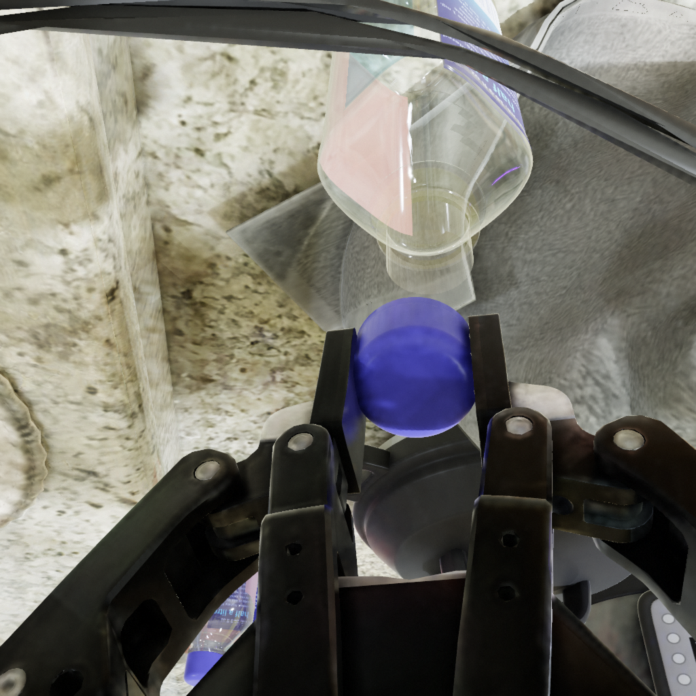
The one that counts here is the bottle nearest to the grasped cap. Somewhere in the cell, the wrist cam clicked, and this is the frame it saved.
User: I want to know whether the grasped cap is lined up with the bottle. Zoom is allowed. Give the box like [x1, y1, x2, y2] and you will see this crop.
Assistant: [270, 150, 560, 440]
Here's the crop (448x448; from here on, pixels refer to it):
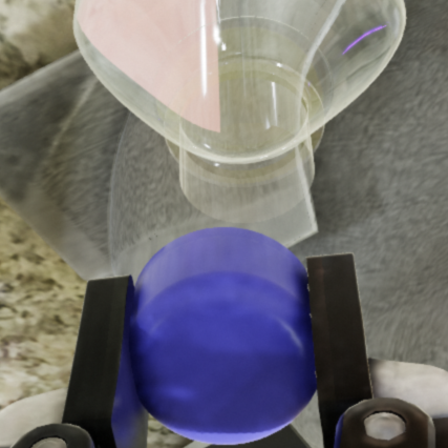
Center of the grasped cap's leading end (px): [223, 311]
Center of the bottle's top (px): [246, 175]
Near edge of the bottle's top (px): [245, 122]
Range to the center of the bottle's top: 20.2 cm
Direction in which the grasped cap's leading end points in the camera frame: [0.08, -0.47, 0.88]
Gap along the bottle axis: 34 mm
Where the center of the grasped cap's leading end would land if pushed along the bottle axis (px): [220, 175]
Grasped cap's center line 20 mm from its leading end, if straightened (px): [225, 408]
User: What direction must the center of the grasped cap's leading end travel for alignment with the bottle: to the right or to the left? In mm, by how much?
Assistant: Right, 5 mm
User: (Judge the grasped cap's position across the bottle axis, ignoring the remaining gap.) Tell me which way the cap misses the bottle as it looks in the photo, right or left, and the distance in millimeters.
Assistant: Left, 5 millimeters
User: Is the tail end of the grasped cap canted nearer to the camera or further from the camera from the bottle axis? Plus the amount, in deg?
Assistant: Nearer, 21°
